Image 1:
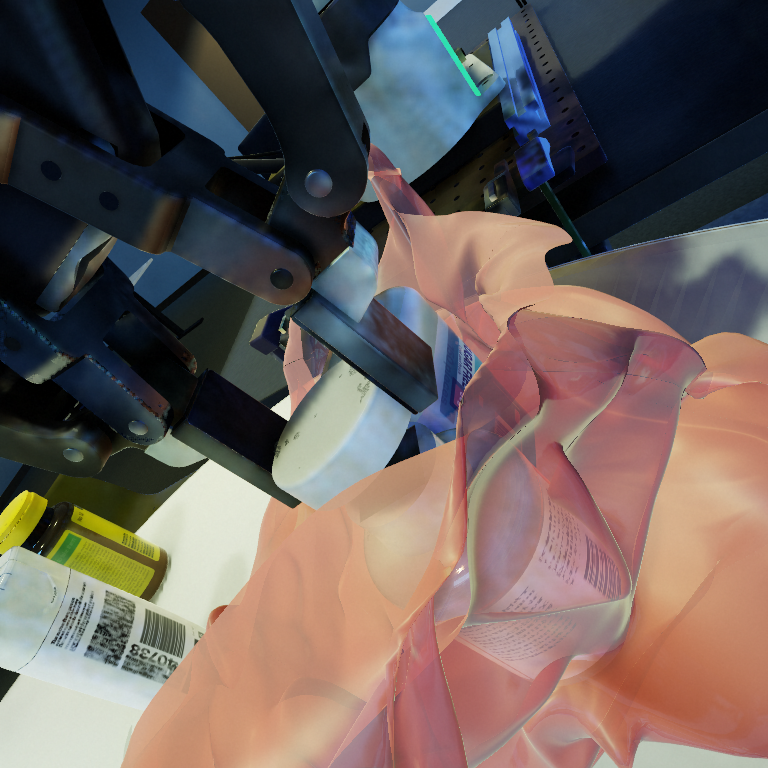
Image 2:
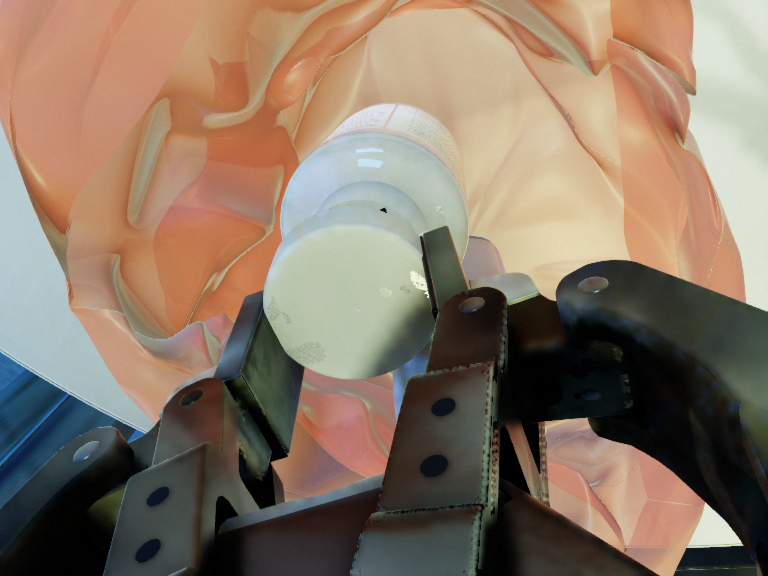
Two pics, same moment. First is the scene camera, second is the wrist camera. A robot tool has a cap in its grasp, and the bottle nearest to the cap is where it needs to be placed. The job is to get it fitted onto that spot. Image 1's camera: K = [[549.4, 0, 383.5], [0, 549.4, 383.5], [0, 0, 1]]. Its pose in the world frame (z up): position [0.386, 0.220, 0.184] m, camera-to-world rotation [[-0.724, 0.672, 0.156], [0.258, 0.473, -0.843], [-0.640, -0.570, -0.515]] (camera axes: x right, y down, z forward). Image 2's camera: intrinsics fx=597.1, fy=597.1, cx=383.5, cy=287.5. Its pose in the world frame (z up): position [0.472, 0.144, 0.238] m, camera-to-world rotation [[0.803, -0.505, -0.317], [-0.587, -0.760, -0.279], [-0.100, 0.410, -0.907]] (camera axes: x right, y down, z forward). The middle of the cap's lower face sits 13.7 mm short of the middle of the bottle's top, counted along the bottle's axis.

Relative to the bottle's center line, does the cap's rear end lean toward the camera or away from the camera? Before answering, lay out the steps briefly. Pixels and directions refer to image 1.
Leading end at (356,439)
10 mm back along its center line: (326,417)
If it were straight, that would be at (328,417)
The difference has a component of 2.4 px away from the camera
At about 2.0 px/mm, that's 2.4 / 2.0 = 1.2 mm
Its rear end leans asin(1.2 / 10) = 7° that way, so its leading end points toward the camera
Answer: Away
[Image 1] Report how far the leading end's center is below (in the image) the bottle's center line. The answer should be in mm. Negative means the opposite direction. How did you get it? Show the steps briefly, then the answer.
Leading end at (356,439), bottle at (388,471)
Gap along the axis ≈ 13.7 mm
Pushed straight on, it lands at (391,466)
Its miss has a component of 6.1 px up in the image
Scale that way ≈ 3.84 px/mm
Offset = 6.1 / 3.84 = 1.6 mm
Answer: -1.6
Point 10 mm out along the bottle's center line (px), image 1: (363,452)
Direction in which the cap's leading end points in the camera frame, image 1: [0.71, 0.57, 0.41]
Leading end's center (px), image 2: (353,285)
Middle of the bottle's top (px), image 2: (363,258)
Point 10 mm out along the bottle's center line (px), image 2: (357,273)
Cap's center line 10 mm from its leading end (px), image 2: (352,305)
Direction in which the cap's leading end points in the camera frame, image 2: [-0.02, -0.45, 0.89]
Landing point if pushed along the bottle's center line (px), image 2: (361,263)
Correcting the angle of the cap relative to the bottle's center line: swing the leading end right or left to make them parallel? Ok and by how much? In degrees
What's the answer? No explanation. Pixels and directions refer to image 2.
Right, 7°
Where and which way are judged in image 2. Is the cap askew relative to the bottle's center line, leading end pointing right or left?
Left
